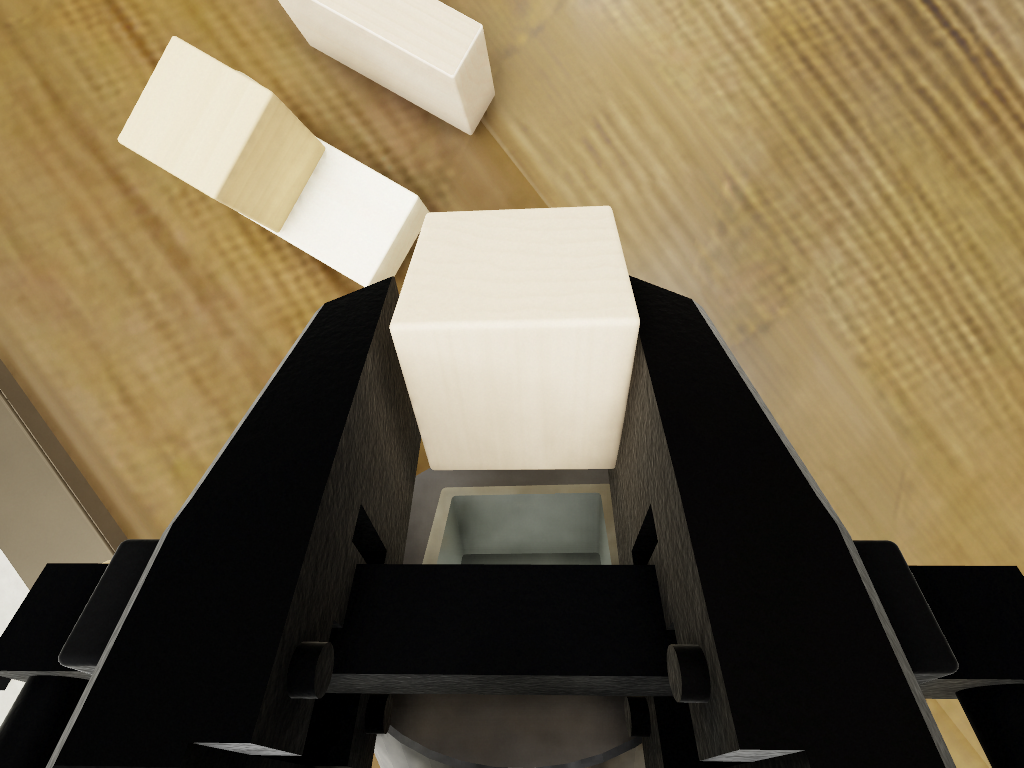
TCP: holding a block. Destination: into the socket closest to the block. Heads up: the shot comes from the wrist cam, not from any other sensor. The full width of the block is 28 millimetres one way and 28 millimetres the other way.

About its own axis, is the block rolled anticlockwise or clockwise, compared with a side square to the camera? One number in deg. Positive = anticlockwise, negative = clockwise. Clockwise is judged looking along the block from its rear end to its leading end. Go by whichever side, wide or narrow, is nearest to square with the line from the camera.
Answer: -3
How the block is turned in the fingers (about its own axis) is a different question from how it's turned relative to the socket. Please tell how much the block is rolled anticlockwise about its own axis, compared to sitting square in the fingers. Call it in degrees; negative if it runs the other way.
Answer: -1
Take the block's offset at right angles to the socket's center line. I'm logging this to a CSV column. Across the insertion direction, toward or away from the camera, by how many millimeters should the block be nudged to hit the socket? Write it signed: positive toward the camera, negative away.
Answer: 11.0
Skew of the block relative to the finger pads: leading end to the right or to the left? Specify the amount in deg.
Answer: 2° right
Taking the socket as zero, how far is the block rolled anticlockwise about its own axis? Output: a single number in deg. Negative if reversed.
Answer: 0
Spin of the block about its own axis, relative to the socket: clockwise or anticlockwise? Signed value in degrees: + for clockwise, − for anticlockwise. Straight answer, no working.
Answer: 0
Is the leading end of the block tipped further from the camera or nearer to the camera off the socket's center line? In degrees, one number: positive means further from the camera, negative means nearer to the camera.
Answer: 16
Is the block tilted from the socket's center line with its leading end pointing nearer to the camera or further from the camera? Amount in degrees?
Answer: 16° further
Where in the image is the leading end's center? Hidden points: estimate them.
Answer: [523, 402]
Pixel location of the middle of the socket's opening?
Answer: [523, 552]
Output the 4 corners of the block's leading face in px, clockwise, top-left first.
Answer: [451, 350], [598, 347], [616, 471], [429, 472]
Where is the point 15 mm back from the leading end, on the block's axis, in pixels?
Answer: [519, 334]
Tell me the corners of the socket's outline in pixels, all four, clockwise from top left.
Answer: [452, 495], [600, 492], [621, 631], [421, 631]
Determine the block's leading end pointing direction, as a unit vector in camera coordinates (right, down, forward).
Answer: [0.05, 0.71, 0.71]
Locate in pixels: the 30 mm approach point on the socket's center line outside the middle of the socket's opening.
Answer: [509, 405]
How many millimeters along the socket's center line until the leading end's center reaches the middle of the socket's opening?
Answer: 23.6 mm
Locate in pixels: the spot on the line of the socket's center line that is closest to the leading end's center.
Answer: [512, 441]
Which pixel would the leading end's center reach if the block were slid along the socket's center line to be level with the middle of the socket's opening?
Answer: [531, 507]
